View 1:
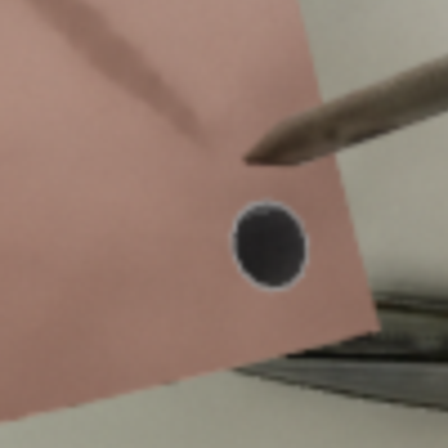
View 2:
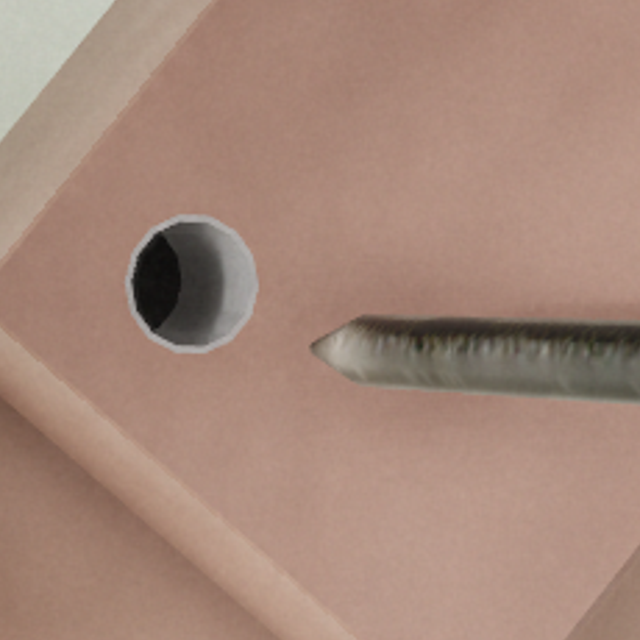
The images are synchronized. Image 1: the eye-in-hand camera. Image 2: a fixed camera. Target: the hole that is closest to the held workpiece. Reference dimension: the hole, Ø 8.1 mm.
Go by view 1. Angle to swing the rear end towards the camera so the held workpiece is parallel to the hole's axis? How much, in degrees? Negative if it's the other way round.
-3
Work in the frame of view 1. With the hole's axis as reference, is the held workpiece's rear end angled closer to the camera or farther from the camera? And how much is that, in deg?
Closer, 3°
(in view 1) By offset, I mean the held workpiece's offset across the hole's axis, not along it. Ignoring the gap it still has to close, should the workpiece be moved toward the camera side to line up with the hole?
No
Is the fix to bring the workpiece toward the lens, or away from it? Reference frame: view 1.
Away from the lens, 1.3 mm.
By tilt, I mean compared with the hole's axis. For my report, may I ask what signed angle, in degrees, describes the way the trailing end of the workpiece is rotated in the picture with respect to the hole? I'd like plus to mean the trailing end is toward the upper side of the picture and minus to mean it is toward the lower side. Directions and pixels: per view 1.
+2°
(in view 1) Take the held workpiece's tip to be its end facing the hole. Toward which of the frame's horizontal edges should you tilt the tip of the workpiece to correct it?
Toward the top edge
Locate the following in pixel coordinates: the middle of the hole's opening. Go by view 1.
(270, 245)
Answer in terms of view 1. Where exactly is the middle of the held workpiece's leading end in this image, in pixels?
(247, 159)
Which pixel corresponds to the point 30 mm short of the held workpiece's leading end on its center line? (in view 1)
(414, 94)
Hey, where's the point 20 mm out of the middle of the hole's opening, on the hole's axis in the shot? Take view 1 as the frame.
(388, 215)
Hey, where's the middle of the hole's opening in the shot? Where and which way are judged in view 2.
(192, 284)
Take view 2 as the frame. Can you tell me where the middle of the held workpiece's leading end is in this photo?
(316, 348)
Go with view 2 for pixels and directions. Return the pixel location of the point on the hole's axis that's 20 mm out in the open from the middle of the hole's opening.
(298, 291)
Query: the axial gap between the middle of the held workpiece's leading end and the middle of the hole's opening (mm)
2.5 mm
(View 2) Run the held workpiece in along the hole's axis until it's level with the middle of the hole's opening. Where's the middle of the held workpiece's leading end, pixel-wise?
(303, 346)
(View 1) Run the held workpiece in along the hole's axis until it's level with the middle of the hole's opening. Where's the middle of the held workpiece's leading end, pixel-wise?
(233, 163)
